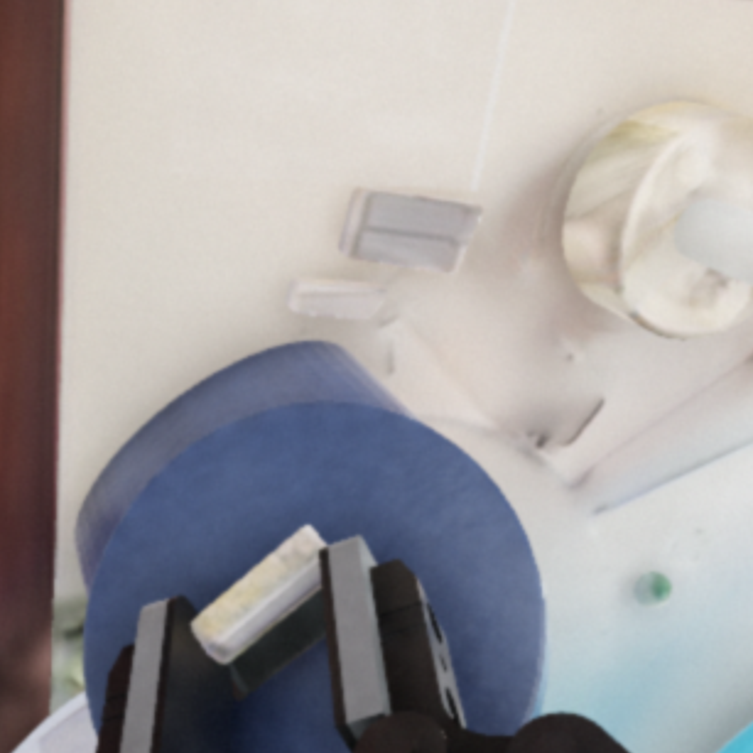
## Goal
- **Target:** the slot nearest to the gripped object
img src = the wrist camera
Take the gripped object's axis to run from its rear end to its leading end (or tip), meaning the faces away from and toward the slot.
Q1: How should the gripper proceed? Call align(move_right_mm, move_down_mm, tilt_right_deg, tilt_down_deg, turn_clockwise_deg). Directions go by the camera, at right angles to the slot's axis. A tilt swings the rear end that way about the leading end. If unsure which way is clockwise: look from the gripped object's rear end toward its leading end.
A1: align(0.0, 0.1, 0, 0, 3)
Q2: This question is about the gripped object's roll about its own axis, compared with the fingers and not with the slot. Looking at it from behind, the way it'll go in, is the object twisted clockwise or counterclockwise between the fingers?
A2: counterclockwise
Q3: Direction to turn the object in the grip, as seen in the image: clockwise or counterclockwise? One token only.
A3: clockwise
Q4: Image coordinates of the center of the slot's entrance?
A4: [295, 619]
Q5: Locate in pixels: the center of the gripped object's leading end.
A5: [276, 605]
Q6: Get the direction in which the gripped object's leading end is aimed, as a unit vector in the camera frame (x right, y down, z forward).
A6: [0.34, 0.38, 0.86]
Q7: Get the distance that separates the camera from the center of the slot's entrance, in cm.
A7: 18.3 cm
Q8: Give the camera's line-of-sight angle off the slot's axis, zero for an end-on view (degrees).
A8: 21
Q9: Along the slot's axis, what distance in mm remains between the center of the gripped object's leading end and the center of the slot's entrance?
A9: 10.9 mm
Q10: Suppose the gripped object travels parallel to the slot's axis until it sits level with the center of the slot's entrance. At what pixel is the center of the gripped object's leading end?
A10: [295, 619]
